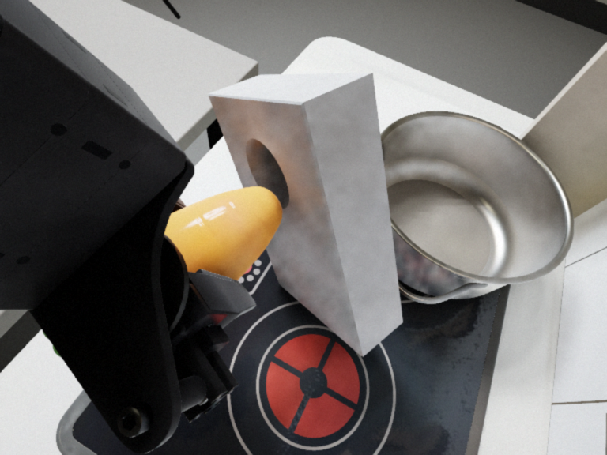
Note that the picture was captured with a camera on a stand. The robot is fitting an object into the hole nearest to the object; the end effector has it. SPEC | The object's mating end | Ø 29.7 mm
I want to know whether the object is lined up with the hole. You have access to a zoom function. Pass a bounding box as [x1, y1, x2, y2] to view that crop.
[90, 60, 330, 300]
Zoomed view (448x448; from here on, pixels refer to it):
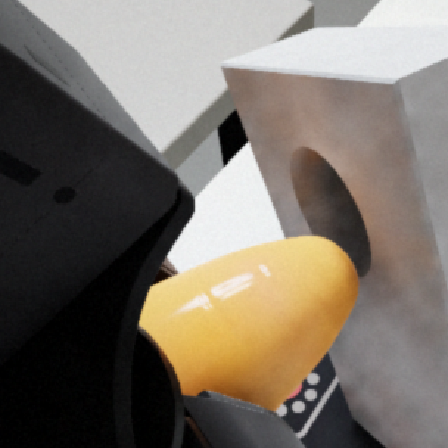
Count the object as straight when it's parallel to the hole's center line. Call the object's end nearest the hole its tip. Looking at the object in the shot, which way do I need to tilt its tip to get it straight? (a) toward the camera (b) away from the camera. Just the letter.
b
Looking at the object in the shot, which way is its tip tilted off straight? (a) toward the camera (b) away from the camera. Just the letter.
a
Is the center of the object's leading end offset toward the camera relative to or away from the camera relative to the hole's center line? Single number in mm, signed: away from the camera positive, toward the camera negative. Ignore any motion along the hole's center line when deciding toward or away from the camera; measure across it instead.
-5
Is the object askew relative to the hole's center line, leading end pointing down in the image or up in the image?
Up
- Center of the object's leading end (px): (348, 257)
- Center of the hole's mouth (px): (329, 214)
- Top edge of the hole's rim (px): (294, 149)
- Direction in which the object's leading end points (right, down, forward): [0.79, -0.58, 0.20]
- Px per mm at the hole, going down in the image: 4.7
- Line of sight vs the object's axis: 79°
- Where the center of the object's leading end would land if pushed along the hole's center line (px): (359, 251)
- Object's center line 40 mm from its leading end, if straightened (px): (173, 353)
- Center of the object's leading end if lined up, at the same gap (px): (317, 220)
